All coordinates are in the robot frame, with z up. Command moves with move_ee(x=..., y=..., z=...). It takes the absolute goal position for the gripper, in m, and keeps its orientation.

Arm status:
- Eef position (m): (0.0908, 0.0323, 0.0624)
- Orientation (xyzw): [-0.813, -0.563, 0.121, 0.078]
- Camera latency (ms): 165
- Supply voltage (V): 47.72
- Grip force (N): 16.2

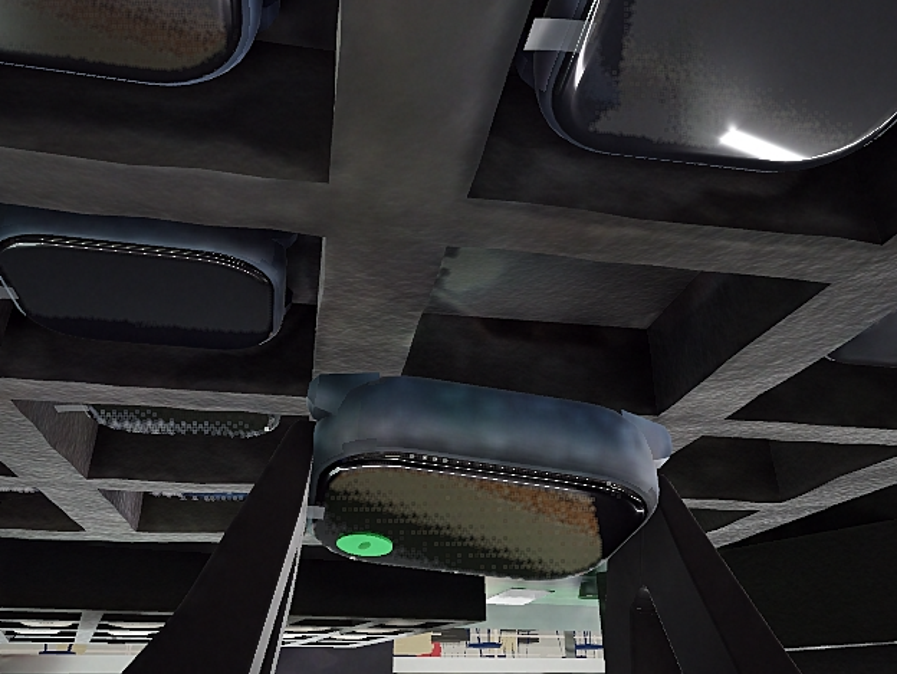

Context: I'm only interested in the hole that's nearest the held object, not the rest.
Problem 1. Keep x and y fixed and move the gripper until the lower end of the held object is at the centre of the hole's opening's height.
move_ee(x=0.0908, y=0.0323, z=0.0423)
